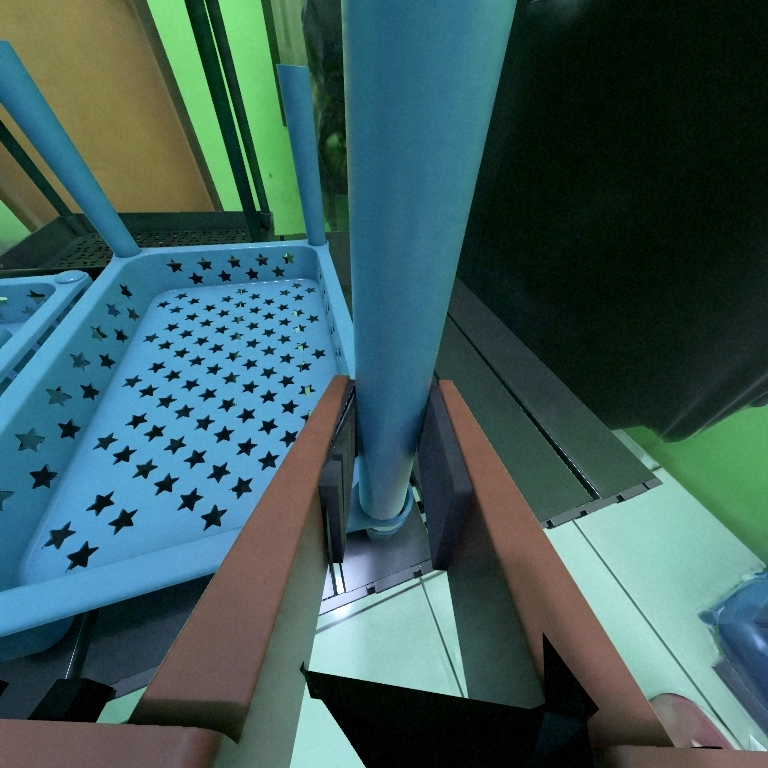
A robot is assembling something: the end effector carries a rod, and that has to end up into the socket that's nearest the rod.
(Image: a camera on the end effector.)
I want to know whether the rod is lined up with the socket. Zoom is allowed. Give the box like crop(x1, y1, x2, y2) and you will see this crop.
crop(280, 350, 510, 580)
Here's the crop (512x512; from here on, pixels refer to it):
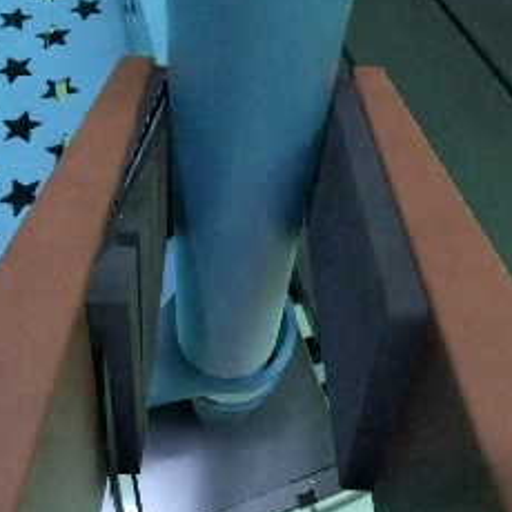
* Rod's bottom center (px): (226, 330)
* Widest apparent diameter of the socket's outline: 108 px
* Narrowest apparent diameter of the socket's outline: 102 px
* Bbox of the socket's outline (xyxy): [185, 270, 287, 376]
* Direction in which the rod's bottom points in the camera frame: [-0.05, 0.80, 0.60]
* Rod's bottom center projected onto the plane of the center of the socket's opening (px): (225, 340)
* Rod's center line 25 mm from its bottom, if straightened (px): (235, 279)
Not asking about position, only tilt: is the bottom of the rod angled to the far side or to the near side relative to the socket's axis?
Near side
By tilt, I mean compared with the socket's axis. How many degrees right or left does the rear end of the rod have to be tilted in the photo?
2° right.
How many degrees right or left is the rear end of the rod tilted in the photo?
2° left.
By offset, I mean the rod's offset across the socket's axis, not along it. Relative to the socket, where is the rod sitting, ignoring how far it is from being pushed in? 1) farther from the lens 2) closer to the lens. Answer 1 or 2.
2
